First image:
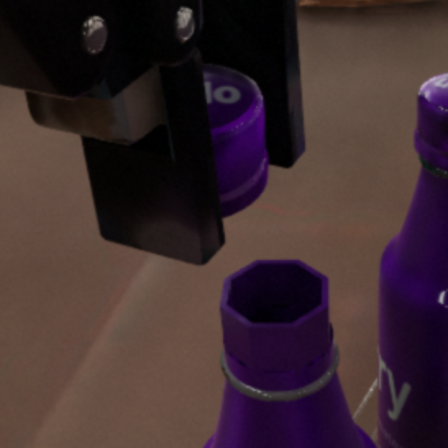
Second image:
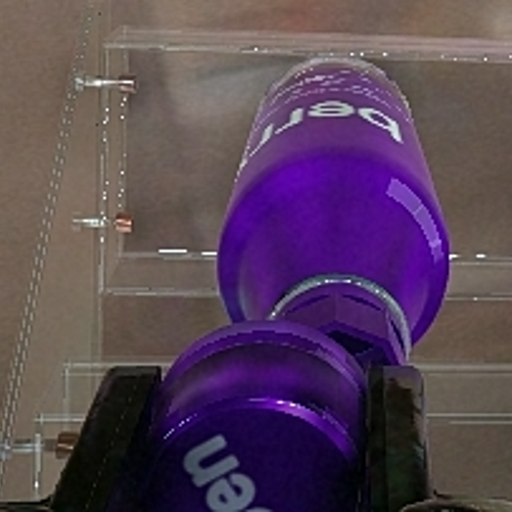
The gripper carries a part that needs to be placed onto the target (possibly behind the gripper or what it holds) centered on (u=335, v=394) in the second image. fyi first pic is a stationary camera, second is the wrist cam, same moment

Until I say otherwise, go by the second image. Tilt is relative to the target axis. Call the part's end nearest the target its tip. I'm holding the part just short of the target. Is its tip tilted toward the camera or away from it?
Toward the camera.

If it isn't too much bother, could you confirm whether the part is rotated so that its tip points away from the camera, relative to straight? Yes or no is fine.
No

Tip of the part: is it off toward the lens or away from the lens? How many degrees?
Toward the lens, 5°

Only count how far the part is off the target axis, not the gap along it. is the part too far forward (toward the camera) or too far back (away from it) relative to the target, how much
too far forward, 11 mm

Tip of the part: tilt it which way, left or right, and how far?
2° to the left

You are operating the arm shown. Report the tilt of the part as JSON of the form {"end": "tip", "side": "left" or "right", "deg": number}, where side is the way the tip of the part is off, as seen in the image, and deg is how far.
{"end": "tip", "side": "right", "deg": 2}

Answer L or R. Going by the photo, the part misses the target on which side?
L

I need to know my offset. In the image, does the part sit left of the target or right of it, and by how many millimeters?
Left of it, 10 mm

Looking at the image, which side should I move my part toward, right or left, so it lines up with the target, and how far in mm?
Right, 10 mm
